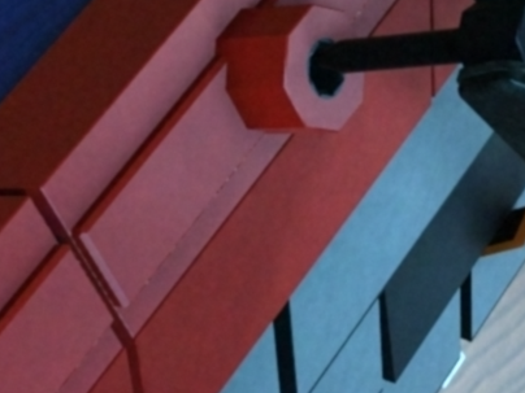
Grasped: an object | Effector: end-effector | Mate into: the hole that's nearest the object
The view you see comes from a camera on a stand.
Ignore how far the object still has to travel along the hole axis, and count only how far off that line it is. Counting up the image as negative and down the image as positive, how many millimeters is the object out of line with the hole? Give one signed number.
-2 mm
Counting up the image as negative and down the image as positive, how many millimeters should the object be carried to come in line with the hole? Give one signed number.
+2 mm
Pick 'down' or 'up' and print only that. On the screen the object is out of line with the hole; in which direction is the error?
up
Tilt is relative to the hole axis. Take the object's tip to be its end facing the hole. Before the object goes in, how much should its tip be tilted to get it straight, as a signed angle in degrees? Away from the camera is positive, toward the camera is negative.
-8°
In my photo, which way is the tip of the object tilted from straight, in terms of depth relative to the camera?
Away from the camera
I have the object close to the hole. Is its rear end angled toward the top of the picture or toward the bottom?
Top
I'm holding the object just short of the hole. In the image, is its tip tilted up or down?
Down
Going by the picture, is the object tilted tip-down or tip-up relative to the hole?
tip-down
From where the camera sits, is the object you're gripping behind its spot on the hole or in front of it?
In front
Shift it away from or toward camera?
Away
